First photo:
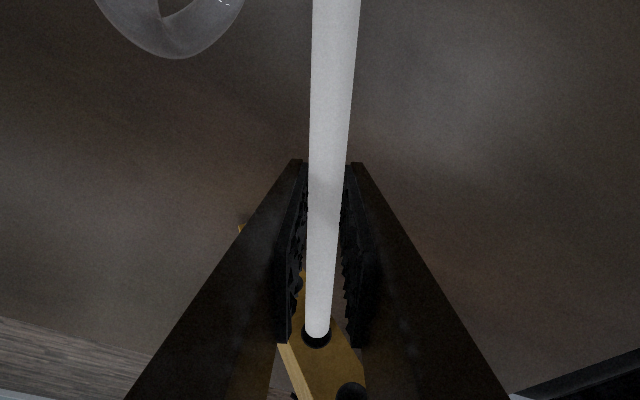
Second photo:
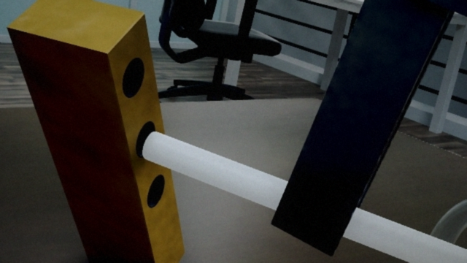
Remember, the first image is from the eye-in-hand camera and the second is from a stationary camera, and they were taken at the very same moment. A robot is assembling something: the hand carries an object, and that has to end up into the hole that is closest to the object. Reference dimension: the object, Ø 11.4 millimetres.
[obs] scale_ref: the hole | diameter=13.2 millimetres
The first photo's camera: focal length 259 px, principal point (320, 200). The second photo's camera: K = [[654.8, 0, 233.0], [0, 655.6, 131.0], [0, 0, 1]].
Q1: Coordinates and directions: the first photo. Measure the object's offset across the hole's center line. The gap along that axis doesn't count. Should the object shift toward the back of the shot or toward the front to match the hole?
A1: Toward the front
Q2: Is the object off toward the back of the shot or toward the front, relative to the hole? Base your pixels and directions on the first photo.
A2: Toward the back
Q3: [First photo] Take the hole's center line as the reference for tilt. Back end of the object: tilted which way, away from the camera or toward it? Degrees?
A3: Away from the camera, 4°
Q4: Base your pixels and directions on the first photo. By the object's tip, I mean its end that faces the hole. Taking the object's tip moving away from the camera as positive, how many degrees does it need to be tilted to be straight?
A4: 4°
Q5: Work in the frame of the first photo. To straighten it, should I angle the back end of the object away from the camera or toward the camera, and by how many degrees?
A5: Toward the camera, 4 degrees
